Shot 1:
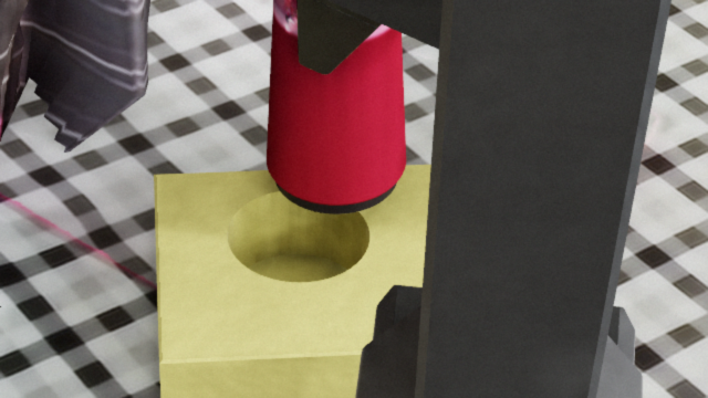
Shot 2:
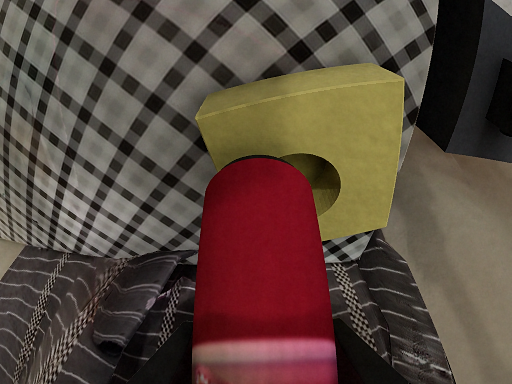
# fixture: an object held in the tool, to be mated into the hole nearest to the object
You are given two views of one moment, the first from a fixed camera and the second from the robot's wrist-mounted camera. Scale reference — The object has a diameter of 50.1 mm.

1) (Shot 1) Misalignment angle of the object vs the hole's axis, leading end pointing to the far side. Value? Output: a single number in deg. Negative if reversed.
0.2
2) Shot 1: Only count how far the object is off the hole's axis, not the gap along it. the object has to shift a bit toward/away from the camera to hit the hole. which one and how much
toward, 20.0 mm
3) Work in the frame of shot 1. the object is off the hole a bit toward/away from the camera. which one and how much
away, 20.0 mm
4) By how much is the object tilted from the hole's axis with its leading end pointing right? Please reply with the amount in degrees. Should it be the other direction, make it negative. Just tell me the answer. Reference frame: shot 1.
1.4
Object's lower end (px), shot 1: (336, 176)
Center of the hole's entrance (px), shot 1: (298, 234)
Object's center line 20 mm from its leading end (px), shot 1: (336, 132)
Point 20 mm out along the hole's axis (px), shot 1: (299, 191)
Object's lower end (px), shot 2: (258, 192)
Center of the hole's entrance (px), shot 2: (296, 192)
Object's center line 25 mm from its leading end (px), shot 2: (259, 232)
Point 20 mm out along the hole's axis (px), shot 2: (302, 218)
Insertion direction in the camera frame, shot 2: [-0.01, -0.65, 0.76]
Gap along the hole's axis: 11.2 mm
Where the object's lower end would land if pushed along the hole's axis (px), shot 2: (258, 178)
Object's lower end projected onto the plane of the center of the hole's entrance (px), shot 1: (335, 200)
